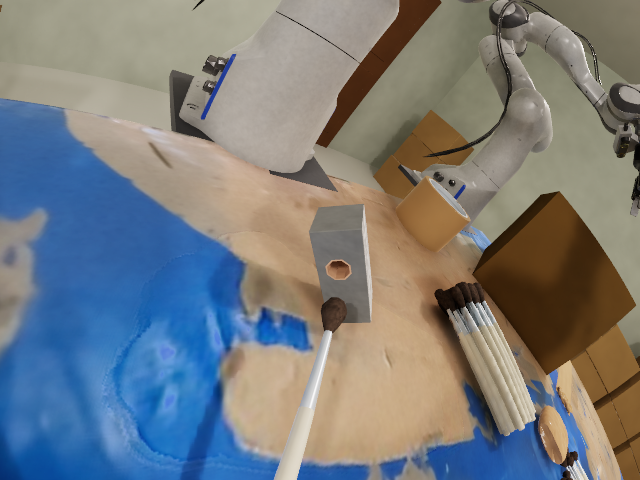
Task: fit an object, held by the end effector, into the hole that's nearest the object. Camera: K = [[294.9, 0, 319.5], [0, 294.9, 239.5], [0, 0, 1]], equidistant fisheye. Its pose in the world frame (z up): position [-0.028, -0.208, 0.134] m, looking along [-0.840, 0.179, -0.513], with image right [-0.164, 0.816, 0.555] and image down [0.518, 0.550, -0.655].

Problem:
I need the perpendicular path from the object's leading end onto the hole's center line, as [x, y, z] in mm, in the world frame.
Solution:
[0.0, 0.0, -4.3]
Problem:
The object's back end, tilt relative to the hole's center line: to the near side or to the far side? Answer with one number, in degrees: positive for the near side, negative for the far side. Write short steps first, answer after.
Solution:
Leading end at (336, 301)
50 mm back along its center line: (311, 391)
If it were straight, that would be at (320, 389)
The difference has a component of 4.3 px to the far side
At about 1.2 px/mm, that's 4.3 / 1.2 = 3.6 mm
Its back end leans asin(3.6 / 50) = 4° that way, so its leading end points to the near side
Answer: -4
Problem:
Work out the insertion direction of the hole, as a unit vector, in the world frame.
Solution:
[-1.00, 0.00, 0.00]
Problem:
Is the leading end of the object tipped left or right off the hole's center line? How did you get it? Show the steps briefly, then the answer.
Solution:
Leading end at (336, 301)
50 mm back along its center line: (311, 391)
If it were straight, that would be at (320, 389)
The difference has a component of 7.7 px left
At about 2.63 px/mm, that's 7.7 / 2.63 = 2.9 mm
Its back end leans asin(2.9 / 50) = 3° that way, so its leading end points right
Answer: right
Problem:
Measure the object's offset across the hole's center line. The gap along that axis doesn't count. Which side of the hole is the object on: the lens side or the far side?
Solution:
the lens side
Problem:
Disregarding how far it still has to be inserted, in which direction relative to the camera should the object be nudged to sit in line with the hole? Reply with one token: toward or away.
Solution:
away
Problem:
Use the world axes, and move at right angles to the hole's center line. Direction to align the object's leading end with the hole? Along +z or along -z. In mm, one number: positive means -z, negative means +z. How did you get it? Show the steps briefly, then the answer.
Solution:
Move right ≈ -2.1 mm, along [0.00, 0.88, 0.48]
Move to the far side ≈ 3.8 mm, along [0.00, 0.48, -0.88]
z: -2.1 × 0.48 + 3.8 × -0.88 = -4.4 mm
Answer: +4.4
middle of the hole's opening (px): (338, 270)
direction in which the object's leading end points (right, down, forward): [0.23, -0.57, 0.79]
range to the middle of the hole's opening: 17.1 cm
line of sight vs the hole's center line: 38°
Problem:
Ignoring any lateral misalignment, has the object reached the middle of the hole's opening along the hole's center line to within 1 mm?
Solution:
no
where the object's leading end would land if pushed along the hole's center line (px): (342, 265)
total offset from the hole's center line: 4.3 mm
